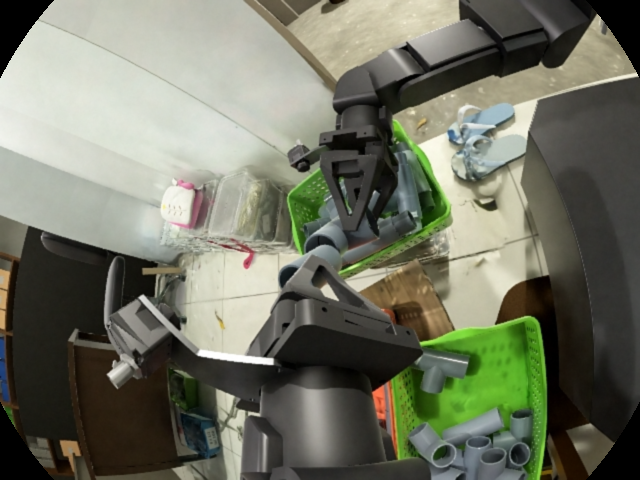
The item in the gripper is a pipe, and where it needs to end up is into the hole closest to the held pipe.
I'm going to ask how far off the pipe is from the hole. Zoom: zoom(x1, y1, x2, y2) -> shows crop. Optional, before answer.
zoom(290, 180, 400, 290)
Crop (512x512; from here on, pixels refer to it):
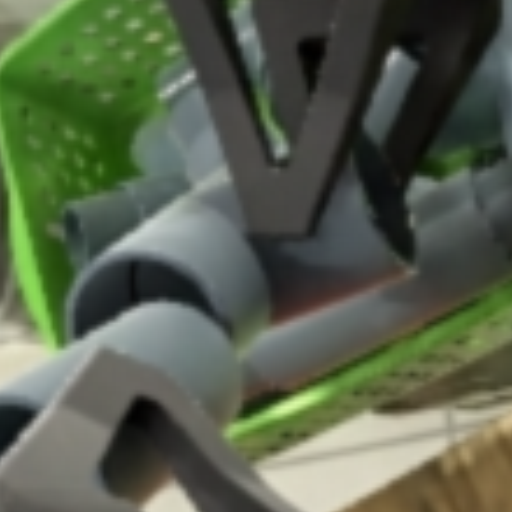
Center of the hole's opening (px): (146, 334)
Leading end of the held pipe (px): (172, 376)
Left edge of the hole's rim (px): (74, 324)
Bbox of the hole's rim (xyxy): [74, 259, 221, 406]
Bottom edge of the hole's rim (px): (146, 405)
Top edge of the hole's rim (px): (146, 259)
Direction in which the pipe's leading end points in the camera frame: [0.44, -0.23, 0.87]
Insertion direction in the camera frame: [0.35, -0.30, 0.89]
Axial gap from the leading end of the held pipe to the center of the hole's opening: 12.8 mm
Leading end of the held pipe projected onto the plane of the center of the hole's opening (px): (192, 353)

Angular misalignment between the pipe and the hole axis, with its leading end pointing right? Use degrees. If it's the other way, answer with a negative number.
5

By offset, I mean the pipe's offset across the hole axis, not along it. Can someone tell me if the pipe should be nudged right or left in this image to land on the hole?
It should be nudged left.

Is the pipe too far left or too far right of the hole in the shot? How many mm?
Right, 10.2 mm

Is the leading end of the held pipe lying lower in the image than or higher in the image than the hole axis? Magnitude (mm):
2.8 mm lower

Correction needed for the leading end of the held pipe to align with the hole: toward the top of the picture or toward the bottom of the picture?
Up

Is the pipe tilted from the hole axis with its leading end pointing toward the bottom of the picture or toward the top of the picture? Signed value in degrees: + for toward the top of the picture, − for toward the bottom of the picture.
-3

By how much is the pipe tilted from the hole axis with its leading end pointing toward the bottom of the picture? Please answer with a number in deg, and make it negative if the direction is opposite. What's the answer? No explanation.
3
